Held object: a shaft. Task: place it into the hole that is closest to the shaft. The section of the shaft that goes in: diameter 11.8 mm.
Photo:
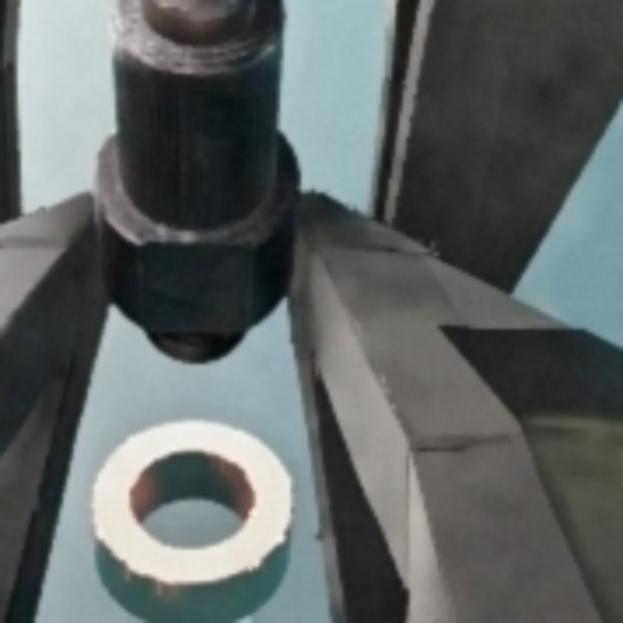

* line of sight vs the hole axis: 38 deg
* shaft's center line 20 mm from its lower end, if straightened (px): (194,185)
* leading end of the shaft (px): (194,324)

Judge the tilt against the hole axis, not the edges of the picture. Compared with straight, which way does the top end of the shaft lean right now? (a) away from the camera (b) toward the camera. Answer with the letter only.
b

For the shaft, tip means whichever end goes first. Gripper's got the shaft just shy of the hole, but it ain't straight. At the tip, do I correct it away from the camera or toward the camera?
Toward
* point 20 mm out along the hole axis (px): (192,388)

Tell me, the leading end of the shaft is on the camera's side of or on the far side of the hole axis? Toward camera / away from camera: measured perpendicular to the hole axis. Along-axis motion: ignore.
camera's side
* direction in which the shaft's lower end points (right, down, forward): [-0.04, 0.63, 0.77]
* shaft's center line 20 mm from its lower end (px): (195,213)
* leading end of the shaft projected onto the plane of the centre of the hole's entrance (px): (195,508)
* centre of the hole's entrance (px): (192,498)
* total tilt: 11 deg
